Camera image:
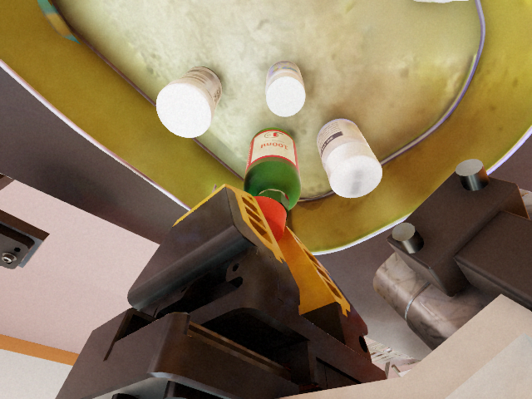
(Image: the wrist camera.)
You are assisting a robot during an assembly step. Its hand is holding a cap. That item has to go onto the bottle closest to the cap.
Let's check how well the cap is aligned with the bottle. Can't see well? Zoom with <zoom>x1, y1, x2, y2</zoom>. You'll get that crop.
<zoom>200, 160, 300, 260</zoom>
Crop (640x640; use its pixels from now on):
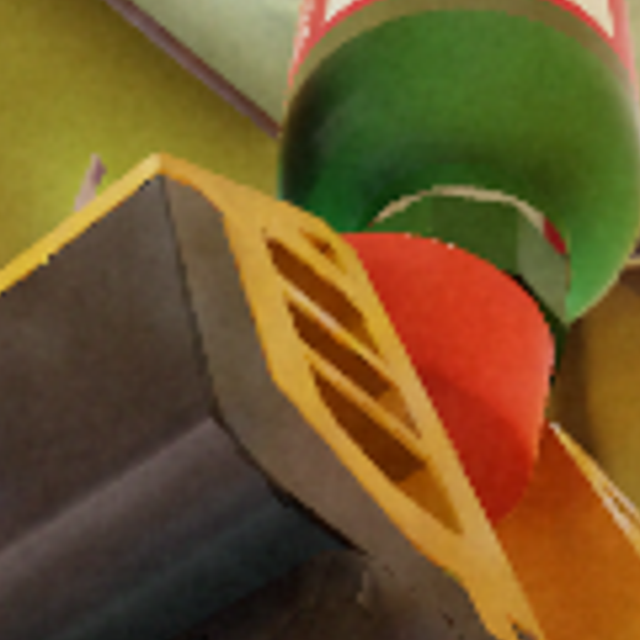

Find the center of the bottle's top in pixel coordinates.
[453, 348]

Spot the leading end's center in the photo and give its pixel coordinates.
[405, 333]

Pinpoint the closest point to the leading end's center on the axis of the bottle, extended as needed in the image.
[453, 382]

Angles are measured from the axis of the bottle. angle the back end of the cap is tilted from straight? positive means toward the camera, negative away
-8°

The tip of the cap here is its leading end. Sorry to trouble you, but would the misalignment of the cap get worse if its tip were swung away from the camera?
No

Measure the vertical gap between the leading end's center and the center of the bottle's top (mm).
4.8

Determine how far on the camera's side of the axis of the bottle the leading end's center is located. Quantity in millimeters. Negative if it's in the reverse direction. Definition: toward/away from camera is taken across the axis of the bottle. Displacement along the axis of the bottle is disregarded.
6.0

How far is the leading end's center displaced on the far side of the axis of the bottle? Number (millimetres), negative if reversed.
-6.0

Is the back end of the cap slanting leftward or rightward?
It slants leftward.

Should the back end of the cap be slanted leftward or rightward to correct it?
It should be slanted rightward.
